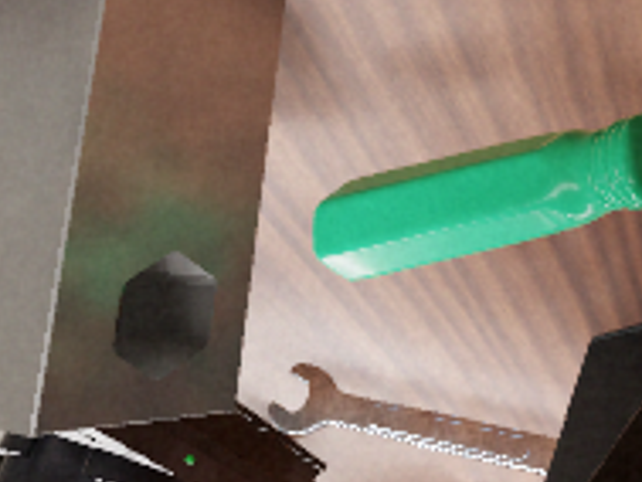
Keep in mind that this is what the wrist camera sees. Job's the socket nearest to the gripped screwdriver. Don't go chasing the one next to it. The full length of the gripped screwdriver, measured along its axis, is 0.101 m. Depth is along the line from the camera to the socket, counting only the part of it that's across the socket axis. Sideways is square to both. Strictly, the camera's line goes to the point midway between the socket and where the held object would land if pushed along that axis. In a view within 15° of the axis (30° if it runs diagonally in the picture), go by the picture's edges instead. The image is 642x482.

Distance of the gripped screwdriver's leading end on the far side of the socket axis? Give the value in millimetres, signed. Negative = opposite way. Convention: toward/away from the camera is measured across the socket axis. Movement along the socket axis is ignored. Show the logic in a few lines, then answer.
Leading end at [337, 233], socket at [166, 315]
Gap along the axis ≈ 14.0 mm
Pushed straight in, it lands at [265, 229]
Its miss has a component of 79.9 px to the far side
Scale that way ≈ 6.81 px/mm
Offset = 79.9 / 6.81 = 11.7 mm
Answer: 11.7
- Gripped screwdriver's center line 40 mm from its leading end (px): [578, 176]
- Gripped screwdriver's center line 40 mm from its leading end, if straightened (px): [584, 248]
